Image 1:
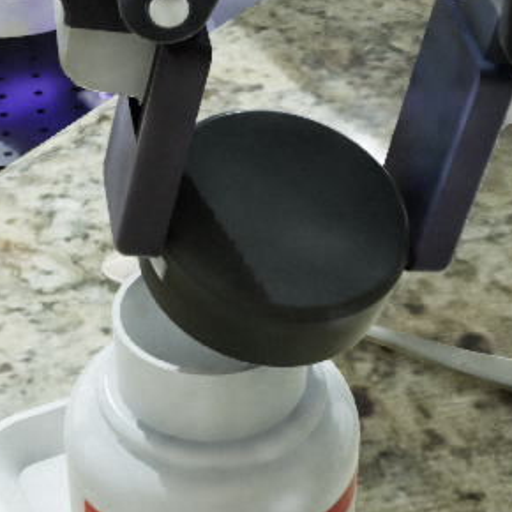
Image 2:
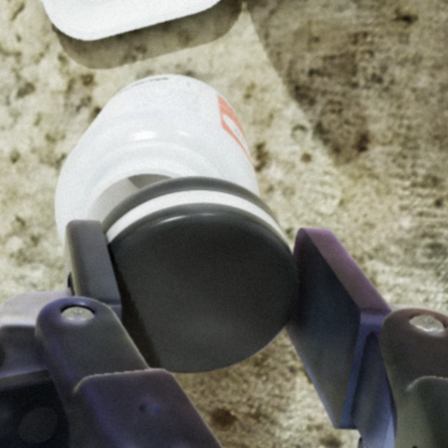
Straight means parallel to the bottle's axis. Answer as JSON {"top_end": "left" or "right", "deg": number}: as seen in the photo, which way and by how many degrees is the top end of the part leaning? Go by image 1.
{"top_end": "right", "deg": 13}
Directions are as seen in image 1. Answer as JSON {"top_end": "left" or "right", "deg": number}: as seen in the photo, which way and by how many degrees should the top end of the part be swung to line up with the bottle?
{"top_end": "left", "deg": 13}
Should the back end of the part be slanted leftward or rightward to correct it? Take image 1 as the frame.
It should be slanted leftward.
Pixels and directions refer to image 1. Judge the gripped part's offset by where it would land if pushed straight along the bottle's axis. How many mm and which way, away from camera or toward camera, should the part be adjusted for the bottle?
1 mm toward the camera.
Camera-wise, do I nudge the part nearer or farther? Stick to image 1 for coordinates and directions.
nearer
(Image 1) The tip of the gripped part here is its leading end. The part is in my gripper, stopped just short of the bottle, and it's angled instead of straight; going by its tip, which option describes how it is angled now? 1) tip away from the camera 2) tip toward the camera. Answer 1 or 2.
1
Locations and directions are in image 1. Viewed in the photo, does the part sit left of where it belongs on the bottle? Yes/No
No
